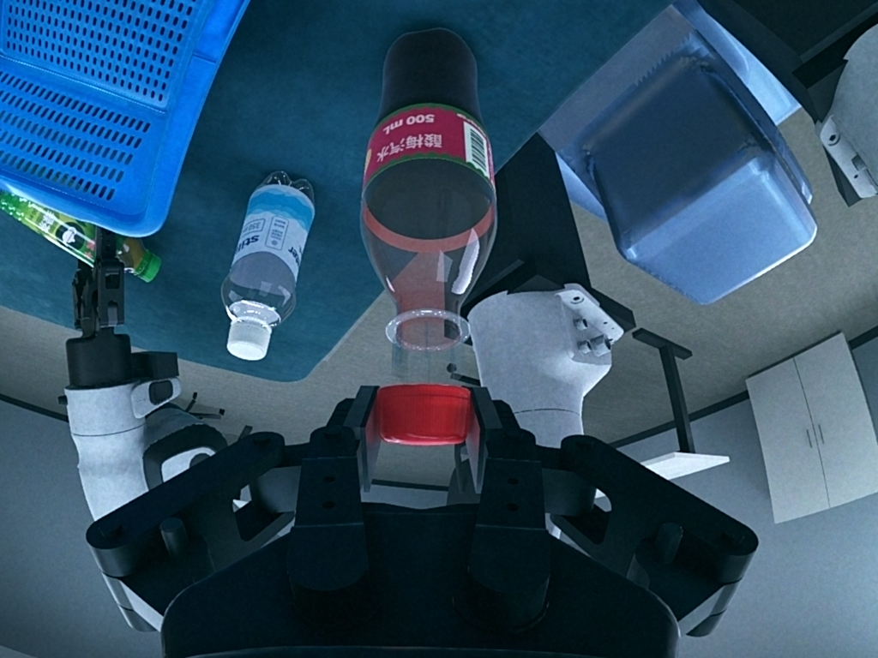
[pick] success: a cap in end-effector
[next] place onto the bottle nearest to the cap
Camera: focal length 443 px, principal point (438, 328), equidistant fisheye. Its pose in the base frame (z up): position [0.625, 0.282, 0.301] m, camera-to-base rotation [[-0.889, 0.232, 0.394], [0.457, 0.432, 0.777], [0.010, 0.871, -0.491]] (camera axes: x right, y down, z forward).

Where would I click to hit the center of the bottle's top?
(428, 374)

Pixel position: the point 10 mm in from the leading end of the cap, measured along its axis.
(423, 420)

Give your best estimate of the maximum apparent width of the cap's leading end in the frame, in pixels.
93 px

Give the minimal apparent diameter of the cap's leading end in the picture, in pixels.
13 px

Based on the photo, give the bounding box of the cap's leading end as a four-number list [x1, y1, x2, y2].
[377, 383, 470, 397]

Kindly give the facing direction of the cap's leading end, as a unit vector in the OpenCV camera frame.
[0.00, -0.96, 0.28]

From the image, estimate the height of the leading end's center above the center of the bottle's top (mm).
8 mm

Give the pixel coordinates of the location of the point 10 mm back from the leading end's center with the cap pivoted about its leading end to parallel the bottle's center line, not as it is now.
(423, 418)

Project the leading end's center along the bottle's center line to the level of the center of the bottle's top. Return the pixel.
(423, 370)

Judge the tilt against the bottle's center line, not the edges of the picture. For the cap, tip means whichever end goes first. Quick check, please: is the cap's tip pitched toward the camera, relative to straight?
Yes

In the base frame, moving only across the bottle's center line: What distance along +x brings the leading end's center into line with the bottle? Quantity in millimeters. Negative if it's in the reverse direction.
0

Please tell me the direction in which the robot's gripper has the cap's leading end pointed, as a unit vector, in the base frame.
[-0.12, -0.19, -0.97]

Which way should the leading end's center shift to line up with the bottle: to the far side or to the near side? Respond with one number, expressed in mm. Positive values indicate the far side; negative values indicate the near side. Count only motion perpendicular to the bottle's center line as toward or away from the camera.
4

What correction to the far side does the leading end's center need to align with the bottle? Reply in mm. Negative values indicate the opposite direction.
4

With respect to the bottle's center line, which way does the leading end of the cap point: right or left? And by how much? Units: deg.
0°

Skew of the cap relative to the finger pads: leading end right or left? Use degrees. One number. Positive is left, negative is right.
0

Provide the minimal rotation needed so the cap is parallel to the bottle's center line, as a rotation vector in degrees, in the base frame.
[11, -7, 0]

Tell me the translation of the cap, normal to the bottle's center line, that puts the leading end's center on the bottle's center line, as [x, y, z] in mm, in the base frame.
[0.4, 3.9, 0.0]
